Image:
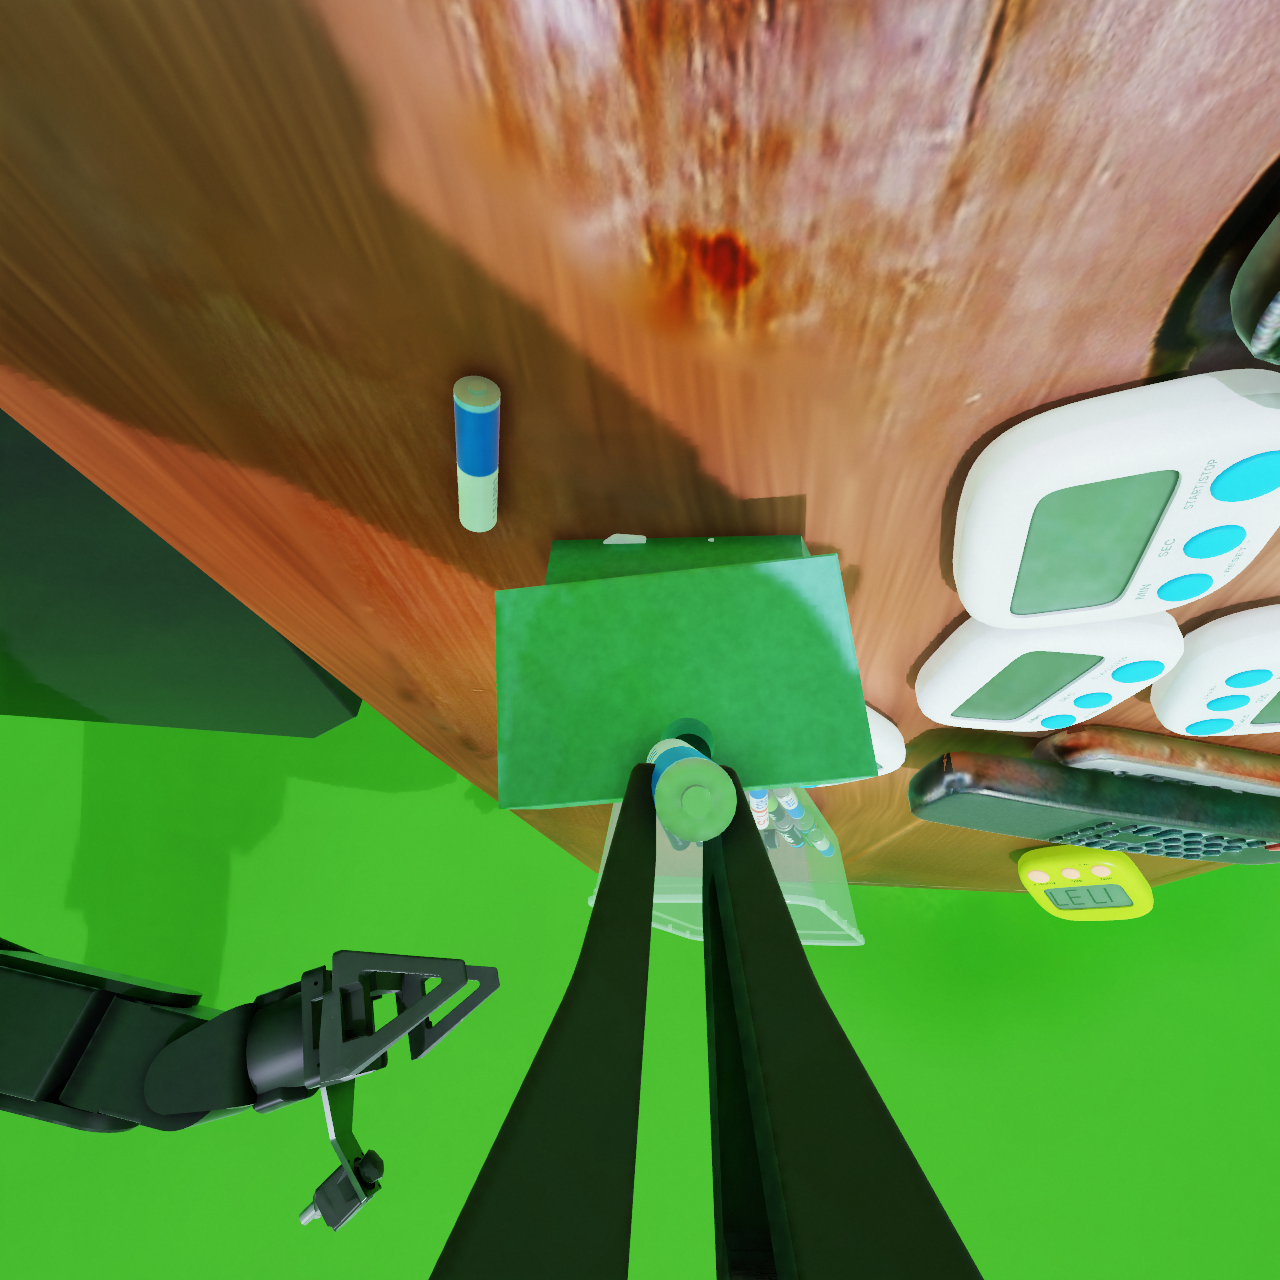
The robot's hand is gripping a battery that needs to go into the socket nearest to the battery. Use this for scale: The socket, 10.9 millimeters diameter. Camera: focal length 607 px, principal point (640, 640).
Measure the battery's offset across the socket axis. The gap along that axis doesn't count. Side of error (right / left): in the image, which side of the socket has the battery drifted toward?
Left
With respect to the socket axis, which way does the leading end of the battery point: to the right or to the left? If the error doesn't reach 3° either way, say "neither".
Left
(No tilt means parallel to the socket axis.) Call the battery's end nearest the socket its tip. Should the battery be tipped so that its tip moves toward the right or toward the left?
Its tip should move toward the right.
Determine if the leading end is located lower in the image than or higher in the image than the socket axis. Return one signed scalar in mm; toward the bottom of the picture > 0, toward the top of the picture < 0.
4
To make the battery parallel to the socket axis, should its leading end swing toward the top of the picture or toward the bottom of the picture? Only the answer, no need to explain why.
Down
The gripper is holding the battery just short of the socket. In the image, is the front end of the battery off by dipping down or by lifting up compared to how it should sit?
up
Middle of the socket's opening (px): (687, 744)
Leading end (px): (672, 764)
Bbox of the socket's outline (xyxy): [659, 717, 714, 772]
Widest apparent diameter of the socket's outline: 55 px
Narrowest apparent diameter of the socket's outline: 54 px
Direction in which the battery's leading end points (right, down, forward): [-0.01, 0.10, 0.99]
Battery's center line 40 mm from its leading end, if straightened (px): (661, 743)
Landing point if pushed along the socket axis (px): (672, 765)
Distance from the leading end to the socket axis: 5 mm
